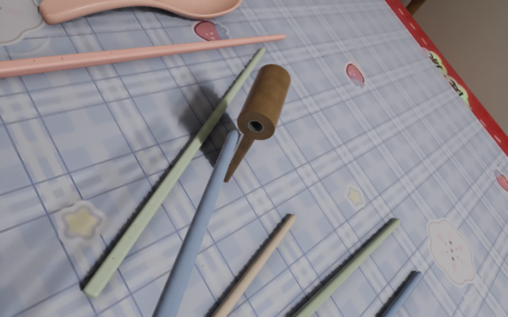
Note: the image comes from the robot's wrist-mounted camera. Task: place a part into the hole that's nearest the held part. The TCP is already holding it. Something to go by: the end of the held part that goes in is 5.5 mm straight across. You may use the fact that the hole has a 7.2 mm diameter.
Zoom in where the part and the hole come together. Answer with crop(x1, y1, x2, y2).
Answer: crop(190, 100, 290, 200)
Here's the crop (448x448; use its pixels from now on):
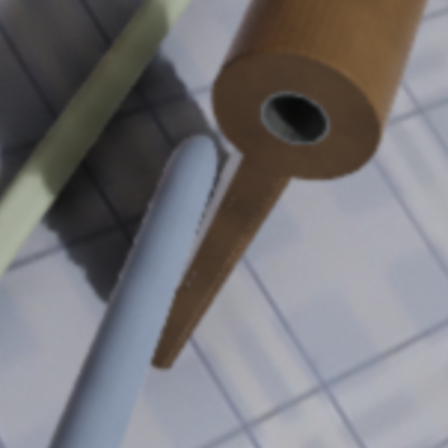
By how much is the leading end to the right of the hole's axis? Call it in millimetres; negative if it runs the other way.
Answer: -8.4
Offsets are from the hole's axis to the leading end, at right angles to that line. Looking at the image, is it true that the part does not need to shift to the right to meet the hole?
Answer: No
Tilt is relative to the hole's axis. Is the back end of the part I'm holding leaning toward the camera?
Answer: Yes.
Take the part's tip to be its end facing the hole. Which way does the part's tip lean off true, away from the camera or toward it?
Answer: Away
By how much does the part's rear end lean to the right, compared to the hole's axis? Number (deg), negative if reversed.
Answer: 1.9
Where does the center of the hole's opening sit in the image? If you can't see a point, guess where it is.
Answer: (294, 119)
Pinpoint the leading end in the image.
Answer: (203, 139)
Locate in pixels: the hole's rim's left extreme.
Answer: (264, 106)
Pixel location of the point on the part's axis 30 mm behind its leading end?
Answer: (136, 313)
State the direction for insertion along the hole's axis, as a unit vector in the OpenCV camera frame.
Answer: [0.27, -0.74, 0.62]
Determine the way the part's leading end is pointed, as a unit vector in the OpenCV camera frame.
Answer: [0.16, -0.60, 0.78]
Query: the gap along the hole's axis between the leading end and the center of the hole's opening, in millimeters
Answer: 8.3 mm
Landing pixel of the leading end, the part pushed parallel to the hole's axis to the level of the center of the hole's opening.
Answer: (225, 88)
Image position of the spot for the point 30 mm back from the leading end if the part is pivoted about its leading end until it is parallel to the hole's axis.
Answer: (109, 355)
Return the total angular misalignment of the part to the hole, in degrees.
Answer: 13.7°
